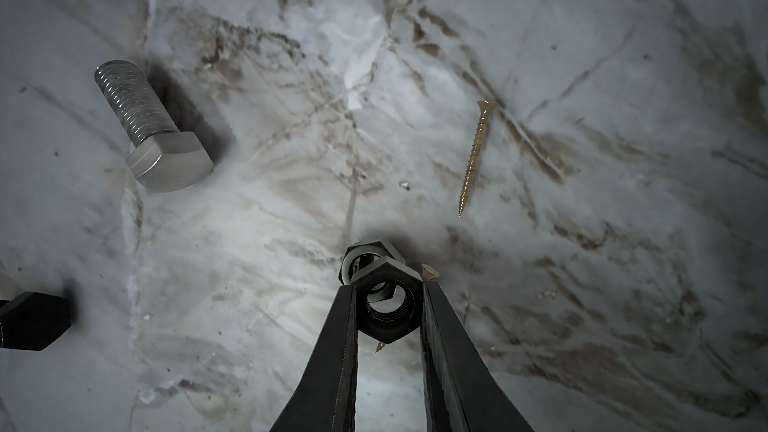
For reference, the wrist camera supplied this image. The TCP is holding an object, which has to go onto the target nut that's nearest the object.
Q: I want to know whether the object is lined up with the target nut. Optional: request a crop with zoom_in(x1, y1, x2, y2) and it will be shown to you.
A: zoom_in(290, 180, 490, 380)
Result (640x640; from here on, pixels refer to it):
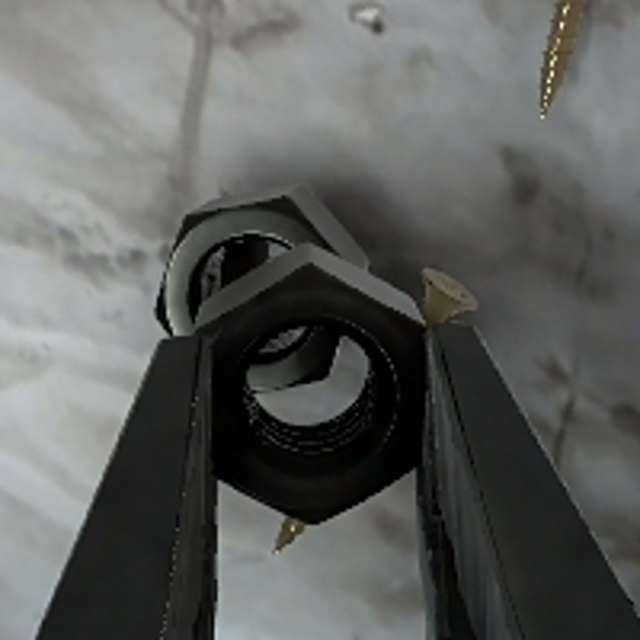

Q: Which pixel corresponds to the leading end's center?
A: (307, 358)

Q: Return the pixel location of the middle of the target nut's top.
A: (253, 300)

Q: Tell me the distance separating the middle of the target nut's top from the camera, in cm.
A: 11.7 cm

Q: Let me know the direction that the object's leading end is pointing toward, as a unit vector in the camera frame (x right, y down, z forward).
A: [-0.02, -0.08, 1.00]

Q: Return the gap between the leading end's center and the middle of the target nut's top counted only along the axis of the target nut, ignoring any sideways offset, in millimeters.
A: 10

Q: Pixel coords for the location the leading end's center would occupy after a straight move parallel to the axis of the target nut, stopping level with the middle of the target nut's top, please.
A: (320, 331)

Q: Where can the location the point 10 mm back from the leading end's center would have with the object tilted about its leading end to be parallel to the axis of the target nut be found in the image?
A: (290, 391)

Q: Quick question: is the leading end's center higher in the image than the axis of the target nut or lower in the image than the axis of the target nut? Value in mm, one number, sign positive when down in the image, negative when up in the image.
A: 3

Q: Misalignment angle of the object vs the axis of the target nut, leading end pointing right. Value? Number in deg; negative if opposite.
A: -10
